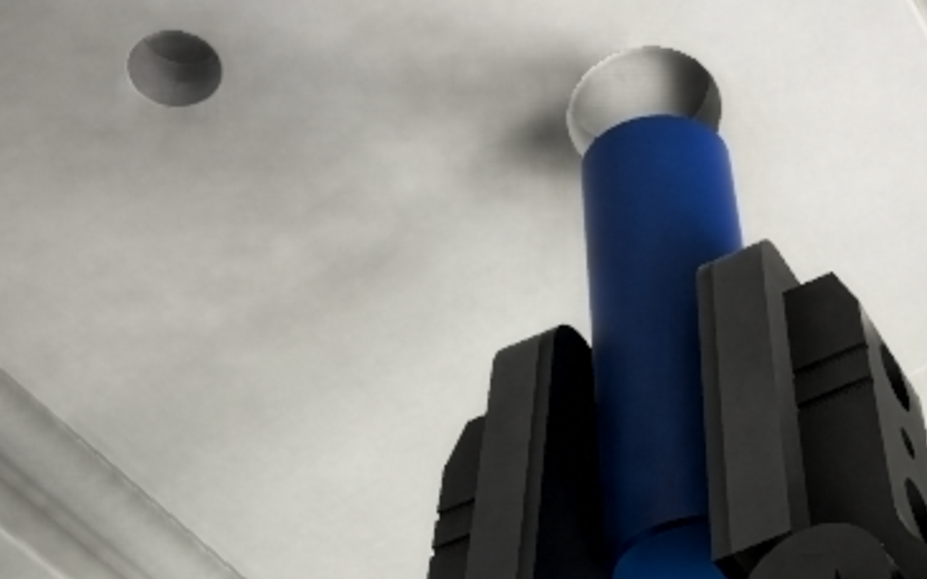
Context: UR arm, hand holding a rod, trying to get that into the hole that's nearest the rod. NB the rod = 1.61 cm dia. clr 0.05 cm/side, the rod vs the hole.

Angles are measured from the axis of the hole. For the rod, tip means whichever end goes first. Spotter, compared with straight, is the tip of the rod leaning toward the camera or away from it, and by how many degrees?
Toward the camera, 12°

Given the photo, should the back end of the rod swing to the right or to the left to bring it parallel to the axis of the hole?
right
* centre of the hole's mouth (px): (645, 114)
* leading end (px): (655, 165)
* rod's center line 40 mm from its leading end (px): (690, 480)
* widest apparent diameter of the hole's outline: 153 px
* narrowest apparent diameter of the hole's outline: 129 px
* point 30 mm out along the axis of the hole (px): (685, 273)
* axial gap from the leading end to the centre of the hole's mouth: 9.8 mm
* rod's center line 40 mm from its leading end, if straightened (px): (718, 411)
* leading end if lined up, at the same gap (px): (657, 161)
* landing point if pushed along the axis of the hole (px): (643, 117)
